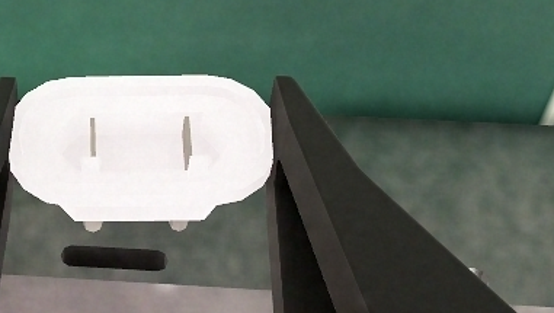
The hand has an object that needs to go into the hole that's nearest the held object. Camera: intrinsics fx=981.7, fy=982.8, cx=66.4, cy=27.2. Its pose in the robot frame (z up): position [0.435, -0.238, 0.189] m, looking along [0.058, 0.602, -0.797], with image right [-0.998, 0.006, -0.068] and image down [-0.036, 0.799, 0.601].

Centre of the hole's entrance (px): (114, 258)
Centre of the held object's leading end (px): (135, 225)
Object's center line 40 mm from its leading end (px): (141, 130)
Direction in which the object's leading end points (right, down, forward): [0.03, 0.58, 0.82]
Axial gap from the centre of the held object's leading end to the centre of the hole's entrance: 13.5 mm
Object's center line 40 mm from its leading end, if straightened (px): (143, 77)
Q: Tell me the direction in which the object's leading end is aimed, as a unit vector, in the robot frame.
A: [0.00, 0.95, -0.31]
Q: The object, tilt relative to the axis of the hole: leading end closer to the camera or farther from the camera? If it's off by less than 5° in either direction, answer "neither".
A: Farther
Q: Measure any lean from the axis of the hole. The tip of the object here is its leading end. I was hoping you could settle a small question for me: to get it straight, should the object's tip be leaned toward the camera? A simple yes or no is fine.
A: Yes
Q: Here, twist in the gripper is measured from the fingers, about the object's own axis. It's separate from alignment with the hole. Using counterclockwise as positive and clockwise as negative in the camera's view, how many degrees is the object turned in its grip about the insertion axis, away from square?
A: +4°
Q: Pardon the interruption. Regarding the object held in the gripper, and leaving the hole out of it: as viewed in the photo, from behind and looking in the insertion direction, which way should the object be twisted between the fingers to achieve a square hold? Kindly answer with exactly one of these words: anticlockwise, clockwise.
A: clockwise
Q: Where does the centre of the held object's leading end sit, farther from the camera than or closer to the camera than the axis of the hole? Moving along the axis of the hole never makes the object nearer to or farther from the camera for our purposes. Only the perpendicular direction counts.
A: Closer
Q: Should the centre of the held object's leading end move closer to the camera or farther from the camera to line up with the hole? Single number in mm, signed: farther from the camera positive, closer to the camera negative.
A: 2.4
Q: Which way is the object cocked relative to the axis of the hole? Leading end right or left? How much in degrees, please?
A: 0°
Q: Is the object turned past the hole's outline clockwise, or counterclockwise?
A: counterclockwise
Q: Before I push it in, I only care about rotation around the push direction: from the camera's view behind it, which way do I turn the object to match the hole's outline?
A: Clockwise
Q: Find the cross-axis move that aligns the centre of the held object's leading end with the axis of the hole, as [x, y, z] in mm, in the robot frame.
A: [4.2, 0.0, -2.5]
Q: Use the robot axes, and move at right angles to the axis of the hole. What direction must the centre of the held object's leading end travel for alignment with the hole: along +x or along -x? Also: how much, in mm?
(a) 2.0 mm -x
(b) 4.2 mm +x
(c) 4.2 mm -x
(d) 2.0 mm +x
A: b
